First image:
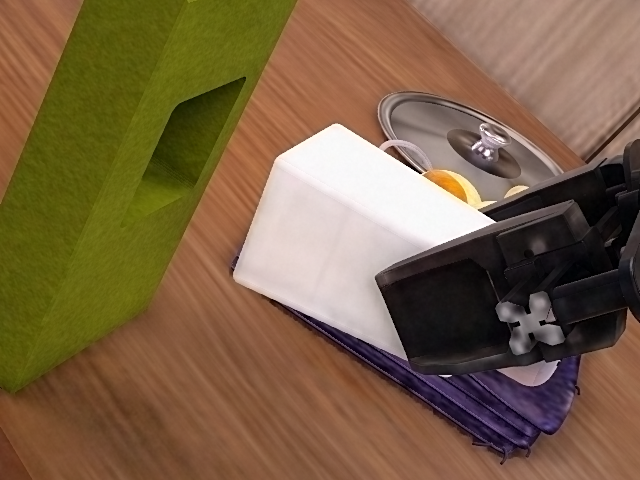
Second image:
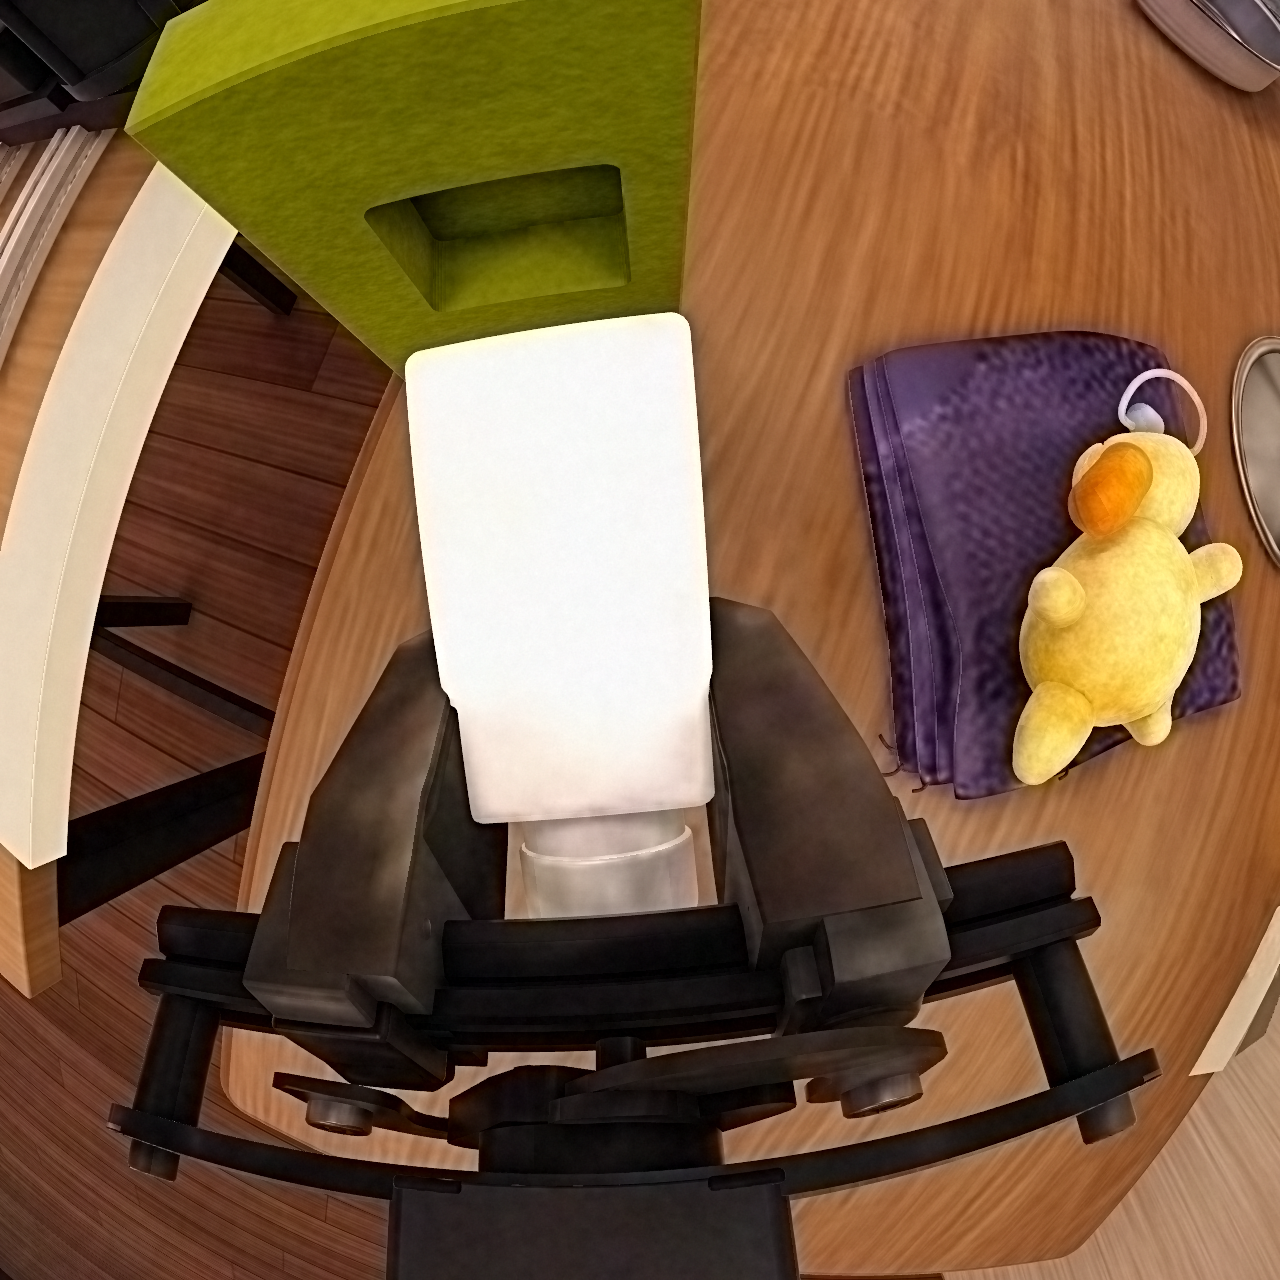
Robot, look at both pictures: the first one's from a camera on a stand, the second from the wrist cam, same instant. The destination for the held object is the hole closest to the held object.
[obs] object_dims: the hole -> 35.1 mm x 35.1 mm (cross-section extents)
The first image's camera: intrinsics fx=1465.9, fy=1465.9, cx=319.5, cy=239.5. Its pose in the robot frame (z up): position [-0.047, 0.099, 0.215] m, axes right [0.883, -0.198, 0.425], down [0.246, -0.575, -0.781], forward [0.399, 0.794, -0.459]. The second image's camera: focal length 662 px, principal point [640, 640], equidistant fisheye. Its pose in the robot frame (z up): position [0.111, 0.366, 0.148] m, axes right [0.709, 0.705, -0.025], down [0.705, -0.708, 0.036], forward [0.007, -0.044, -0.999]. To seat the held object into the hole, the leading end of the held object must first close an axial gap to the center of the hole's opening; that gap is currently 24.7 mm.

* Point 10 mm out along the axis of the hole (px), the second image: [513, 302]
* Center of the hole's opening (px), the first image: [184, 151]
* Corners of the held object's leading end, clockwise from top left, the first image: [274, 154], [335, 119], [290, 237], [227, 281]
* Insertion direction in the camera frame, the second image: [-0.09, -1.00, -0.03]
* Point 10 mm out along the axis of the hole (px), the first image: [218, 174]
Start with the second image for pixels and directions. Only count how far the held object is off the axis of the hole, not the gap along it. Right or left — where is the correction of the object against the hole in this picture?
Left
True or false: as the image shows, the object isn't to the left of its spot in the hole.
True
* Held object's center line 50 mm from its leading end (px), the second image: [596, 756]
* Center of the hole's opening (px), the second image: [511, 247]
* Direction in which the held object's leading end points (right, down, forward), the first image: [-0.85, -0.46, 0.24]
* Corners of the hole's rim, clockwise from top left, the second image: [358, 210], [621, 162], [631, 285], [436, 314]
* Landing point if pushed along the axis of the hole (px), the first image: [199, 141]
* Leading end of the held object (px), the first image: [282, 198]
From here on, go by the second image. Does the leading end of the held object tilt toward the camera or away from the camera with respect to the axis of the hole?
Away
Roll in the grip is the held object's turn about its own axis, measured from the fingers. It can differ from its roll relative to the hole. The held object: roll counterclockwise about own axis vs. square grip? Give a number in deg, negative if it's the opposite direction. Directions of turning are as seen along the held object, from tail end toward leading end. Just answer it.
2
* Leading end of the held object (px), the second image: [561, 385]
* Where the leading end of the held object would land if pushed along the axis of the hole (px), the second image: [552, 237]
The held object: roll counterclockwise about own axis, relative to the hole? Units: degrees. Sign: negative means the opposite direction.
0
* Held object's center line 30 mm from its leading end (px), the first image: [393, 258]
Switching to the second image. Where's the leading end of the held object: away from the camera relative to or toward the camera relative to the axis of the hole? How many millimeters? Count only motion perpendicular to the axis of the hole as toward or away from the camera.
Toward, 2.1 mm
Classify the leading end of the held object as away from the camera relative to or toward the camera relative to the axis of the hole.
Toward
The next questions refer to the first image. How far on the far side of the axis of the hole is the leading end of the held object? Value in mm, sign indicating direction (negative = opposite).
5.1
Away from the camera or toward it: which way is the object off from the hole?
away
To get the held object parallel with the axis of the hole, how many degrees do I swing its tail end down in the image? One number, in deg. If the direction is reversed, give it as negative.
6
